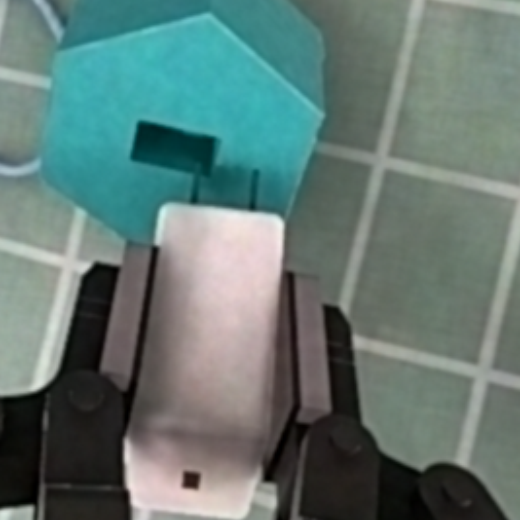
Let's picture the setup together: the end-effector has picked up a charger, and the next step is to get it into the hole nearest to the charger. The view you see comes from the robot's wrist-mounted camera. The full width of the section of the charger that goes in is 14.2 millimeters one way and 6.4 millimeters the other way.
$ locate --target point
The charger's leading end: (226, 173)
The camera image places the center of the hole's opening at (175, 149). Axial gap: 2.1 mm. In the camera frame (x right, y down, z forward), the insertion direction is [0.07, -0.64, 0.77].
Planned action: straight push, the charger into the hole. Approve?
No. Tilt the charger's back end 14 degrees nearer to the camera, pivoting on its leading end. Twist it 8 degrees clockwise, as seen from its back end. Shift the charger 11.9 mm to the left and 3.4 mm nearer to the camera. Then slide it straight in.

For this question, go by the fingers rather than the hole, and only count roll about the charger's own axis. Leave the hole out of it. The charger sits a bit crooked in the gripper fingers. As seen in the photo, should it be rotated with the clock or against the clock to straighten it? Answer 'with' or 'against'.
with

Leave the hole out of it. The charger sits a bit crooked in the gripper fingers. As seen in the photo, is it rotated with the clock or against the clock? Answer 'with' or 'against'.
against
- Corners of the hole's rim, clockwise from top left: (137, 119), (222, 138), (211, 178), (129, 159)
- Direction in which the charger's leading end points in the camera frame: [0.10, -0.81, 0.58]
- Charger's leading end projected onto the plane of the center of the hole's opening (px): (227, 168)
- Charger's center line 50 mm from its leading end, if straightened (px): (212, 336)
